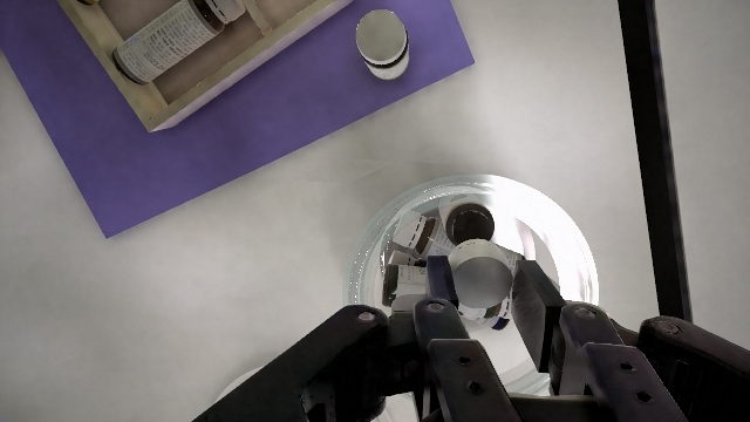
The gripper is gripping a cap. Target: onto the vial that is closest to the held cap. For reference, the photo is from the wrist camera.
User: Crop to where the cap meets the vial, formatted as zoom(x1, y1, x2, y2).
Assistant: zoom(380, 150, 530, 300)
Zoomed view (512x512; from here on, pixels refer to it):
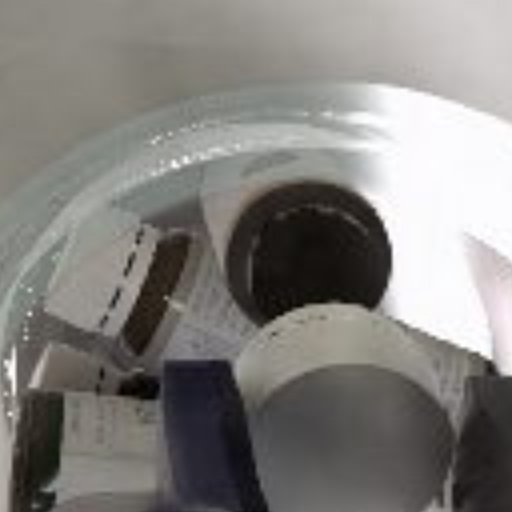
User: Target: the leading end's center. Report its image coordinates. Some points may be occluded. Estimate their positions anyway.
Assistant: (327, 388)
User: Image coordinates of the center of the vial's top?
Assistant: (317, 277)
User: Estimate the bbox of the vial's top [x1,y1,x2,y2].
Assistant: [251, 213, 383, 341]
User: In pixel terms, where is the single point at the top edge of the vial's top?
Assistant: (319, 212)
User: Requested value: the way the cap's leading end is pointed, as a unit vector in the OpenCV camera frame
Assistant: [0.06, -0.40, 0.92]
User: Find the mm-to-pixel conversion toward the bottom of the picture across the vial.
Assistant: 7.1
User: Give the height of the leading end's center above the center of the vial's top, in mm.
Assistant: 50.4 mm
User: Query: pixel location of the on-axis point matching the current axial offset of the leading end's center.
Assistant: (378, 387)
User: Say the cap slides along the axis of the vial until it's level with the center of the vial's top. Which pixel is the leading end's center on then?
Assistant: (277, 279)
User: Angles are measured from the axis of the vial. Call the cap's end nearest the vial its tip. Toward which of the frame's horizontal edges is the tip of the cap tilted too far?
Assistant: Toward the top edge
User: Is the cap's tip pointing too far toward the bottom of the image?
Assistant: No
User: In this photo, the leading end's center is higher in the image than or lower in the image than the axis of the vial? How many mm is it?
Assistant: lower, 0.3 mm
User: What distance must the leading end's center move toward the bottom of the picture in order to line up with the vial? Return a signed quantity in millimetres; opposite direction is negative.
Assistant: -0.3
